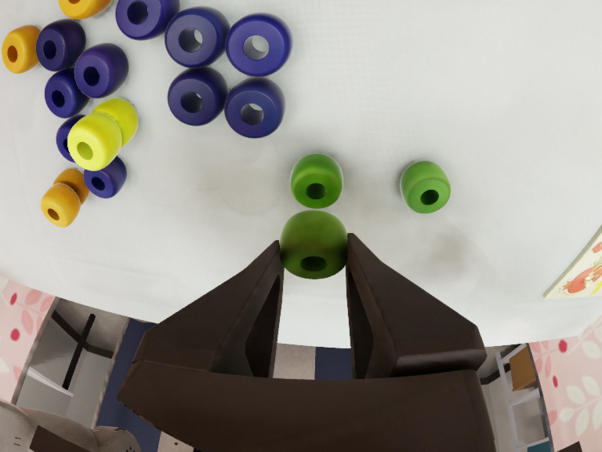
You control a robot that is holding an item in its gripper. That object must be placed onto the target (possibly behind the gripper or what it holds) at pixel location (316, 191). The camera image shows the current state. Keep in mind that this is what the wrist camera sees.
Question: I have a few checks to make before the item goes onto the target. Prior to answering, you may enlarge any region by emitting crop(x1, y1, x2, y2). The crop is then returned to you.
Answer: crop(230, 130, 400, 300)
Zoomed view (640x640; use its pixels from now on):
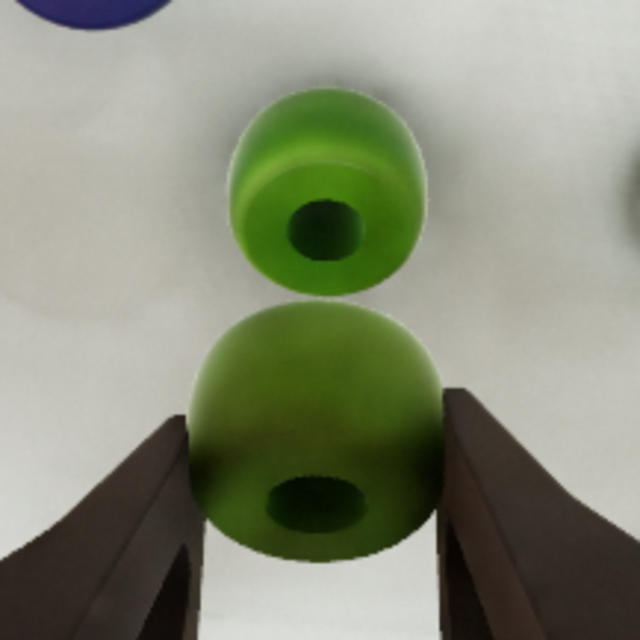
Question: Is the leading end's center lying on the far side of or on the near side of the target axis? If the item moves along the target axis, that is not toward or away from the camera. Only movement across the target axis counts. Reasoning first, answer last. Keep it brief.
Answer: Leading end at (318, 369), target at (326, 231)
Gap along the axis ≈ 31.4 mm
Pushed straight on, it lands at (323, 205)
Its miss has a component of 26.0 px to the near side
Scale that way ≈ 5.93 px/mm
Offset = 26.0 / 5.93 = 4.4 mm
Final answer: near side
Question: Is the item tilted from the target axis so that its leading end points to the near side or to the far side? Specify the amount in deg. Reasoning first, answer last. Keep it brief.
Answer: If it were straight, the item would be seen about 44° from end-on
It's seen about 49° from end-on
Its rear end leans 49 - 44 = 5° to the far side, so its leading end points to the near side
Final answer: 5° to the near side
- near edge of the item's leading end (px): (320, 289)
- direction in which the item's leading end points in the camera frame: [0.04, -0.75, 0.66]
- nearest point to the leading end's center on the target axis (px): (322, 397)
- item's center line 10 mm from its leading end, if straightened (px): (316, 435)
